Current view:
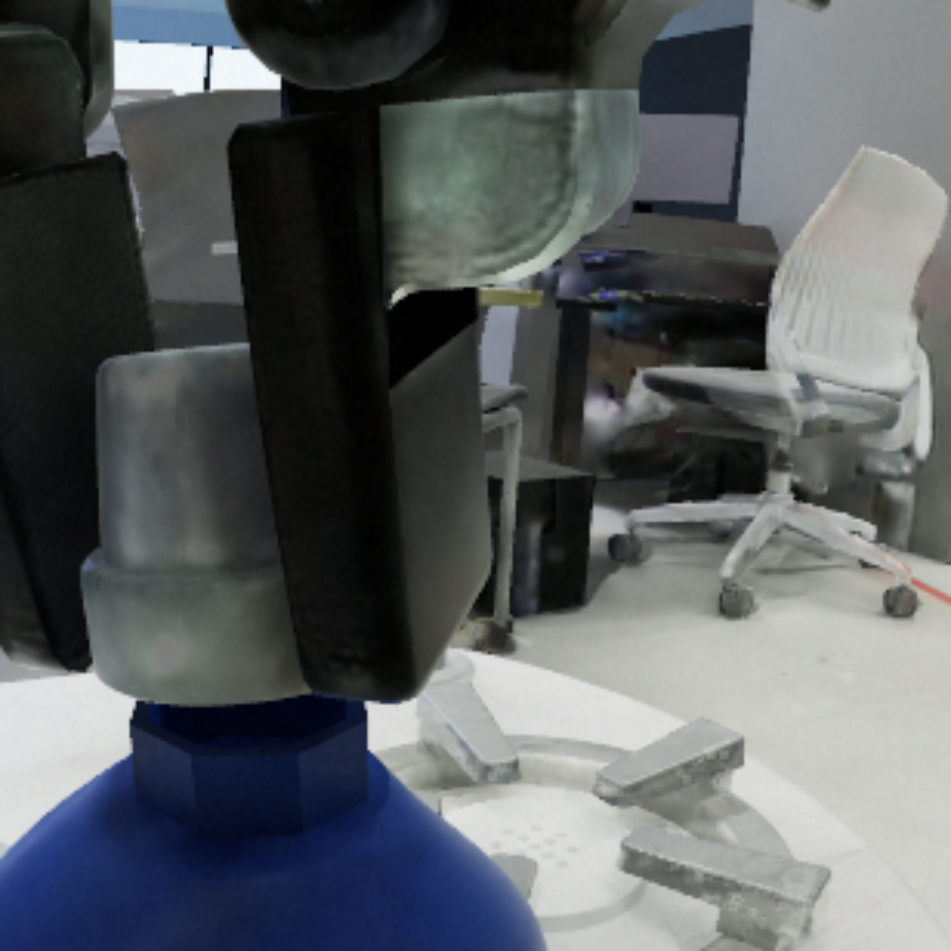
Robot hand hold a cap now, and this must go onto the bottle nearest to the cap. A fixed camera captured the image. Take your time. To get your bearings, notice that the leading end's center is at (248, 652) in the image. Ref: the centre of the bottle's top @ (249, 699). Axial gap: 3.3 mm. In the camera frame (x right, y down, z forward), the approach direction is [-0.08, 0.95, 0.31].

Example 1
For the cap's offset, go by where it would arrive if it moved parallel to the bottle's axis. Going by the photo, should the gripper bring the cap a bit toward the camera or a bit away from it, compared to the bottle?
A bit toward the camera, 1.7 mm.
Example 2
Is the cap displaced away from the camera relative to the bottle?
Yes
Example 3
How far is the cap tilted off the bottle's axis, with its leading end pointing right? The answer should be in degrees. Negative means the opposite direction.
5
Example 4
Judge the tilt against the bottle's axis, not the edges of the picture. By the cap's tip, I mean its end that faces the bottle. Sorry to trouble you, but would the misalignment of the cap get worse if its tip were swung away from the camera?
No
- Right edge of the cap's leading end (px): (402, 634)
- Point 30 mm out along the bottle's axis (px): (250, 306)
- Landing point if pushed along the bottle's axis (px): (249, 691)
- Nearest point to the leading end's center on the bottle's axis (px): (248, 660)
